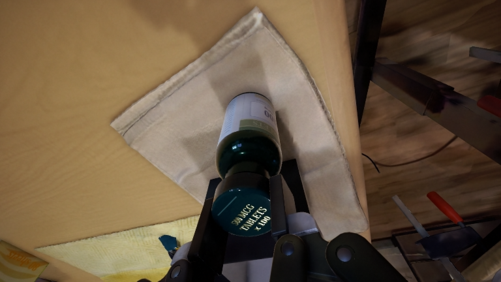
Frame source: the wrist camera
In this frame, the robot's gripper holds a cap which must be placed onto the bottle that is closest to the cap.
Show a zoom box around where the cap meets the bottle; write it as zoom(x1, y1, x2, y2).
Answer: zoom(210, 140, 310, 240)
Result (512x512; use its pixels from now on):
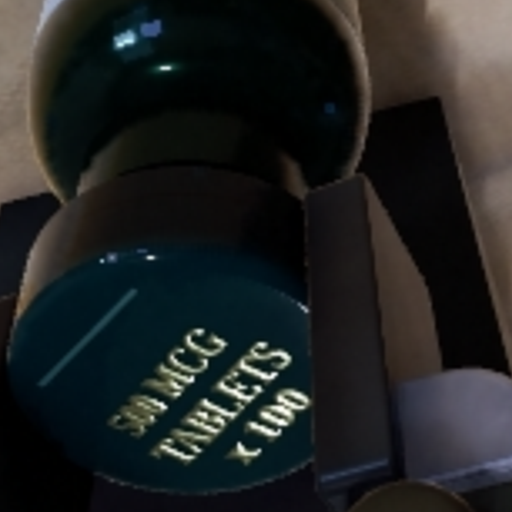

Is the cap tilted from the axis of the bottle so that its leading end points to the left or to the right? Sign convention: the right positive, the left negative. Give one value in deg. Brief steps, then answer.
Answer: Leading end at (189, 291)
10 mm back along its center line: (186, 357)
If it were straight, that would be at (186, 364)
The difference has a component of 0.5 px to the left
At about 8.86 px/mm, that's 0.5 / 8.86 = 0.1 mm
Its back end leans asin(0.1 / 10) = 1° that way, so its leading end points to the right
Answer: 1

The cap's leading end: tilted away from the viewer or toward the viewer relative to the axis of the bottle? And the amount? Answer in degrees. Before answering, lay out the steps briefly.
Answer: Leading end at (189, 291)
10 mm back along its center line: (186, 357)
If it were straight, that would be at (186, 364)
The difference has a component of 6.0 px toward the viewer
At about 5.26 px/mm, that's 6.0 / 5.26 = 1.1 mm
Its back end leans asin(1.1 / 10) = 6° that way, so its leading end points away from the viewer
Answer: Away, 6°

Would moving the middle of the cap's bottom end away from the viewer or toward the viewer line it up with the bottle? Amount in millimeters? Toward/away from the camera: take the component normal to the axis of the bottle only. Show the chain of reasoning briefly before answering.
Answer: Leading end at (189, 291), bottle at (191, 247)
Gap along the axis ≈ 5.5 mm
Pushed straight on, it lands at (191, 256)
Its miss has a component of 8.9 px away from the viewer
Scale that way ≈ 5.25 px/mm
Offset = 8.9 / 5.25 = 1.7 mm
Answer: Toward, 1.7 mm

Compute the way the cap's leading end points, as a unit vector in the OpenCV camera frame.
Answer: [0.02, -0.49, 0.87]

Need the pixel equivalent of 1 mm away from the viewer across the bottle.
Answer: 5.3
